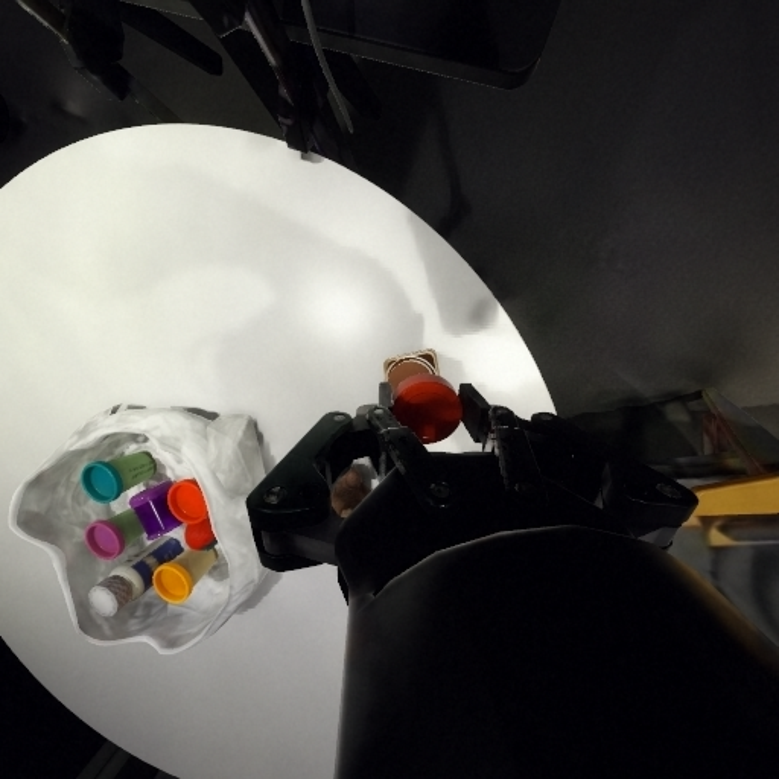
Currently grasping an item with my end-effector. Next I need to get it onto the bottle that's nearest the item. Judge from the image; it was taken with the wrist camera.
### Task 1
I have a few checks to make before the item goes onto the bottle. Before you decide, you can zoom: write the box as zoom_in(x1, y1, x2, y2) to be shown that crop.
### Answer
zoom_in(360, 330, 520, 490)
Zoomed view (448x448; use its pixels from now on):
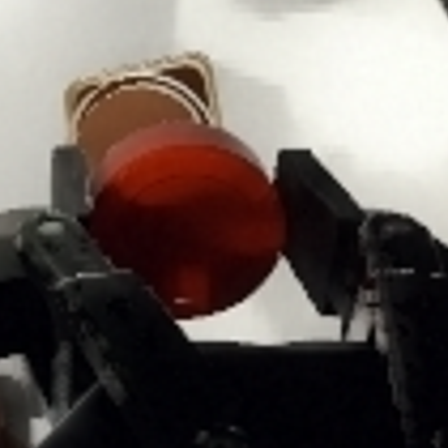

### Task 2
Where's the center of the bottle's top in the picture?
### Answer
(139,152)

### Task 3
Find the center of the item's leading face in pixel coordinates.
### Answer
(178,208)

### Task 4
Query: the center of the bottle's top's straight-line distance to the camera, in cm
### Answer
18.8 cm

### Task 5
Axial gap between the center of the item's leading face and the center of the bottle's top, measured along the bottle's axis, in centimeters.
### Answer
Unclear when looking along the axis: roughly 0 to 1.5 cm. A side view would help.

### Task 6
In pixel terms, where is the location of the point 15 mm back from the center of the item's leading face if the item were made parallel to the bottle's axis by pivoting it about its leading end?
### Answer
(176,223)

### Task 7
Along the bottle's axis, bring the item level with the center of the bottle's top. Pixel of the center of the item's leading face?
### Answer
(179,198)

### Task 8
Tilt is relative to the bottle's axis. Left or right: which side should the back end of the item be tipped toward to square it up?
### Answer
Left

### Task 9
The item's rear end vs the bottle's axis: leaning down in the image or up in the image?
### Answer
Down

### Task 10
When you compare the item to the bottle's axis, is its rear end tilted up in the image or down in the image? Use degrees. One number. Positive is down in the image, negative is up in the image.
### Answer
15

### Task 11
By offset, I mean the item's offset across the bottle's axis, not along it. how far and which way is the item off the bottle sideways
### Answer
10 mm right

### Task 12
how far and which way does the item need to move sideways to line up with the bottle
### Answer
10 mm left

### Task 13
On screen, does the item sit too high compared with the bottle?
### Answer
No

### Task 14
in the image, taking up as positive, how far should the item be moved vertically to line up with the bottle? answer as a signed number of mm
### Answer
+12 mm
